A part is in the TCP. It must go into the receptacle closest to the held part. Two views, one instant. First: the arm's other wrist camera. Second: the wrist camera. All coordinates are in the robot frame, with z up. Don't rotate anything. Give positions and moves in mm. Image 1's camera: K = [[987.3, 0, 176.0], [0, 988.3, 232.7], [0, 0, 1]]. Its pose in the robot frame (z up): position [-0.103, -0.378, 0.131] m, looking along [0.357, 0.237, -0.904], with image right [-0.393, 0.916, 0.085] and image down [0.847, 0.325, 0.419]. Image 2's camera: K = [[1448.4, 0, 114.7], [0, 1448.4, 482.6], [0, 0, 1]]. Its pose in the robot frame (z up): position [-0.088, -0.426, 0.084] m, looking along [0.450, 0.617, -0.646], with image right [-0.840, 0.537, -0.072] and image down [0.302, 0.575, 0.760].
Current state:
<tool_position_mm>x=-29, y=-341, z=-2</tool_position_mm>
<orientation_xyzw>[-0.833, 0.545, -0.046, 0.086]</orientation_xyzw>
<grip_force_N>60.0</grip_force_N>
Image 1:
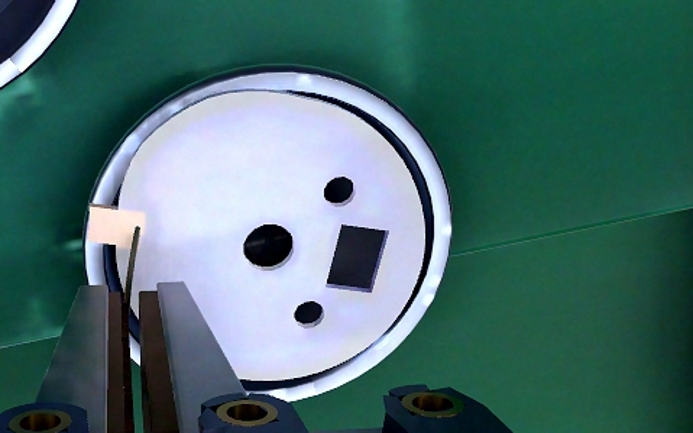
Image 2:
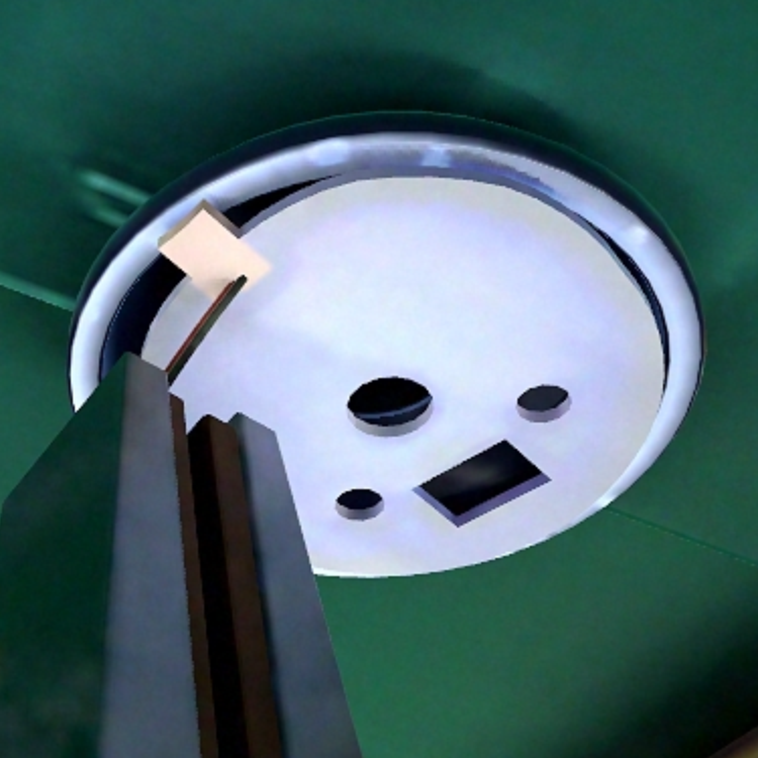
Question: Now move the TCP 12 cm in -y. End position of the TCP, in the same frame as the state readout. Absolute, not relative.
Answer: x=-29, y=-461, z=-2

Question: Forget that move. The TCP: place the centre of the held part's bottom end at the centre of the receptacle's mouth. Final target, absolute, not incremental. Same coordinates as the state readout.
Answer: x=-27, y=-337, z=-6
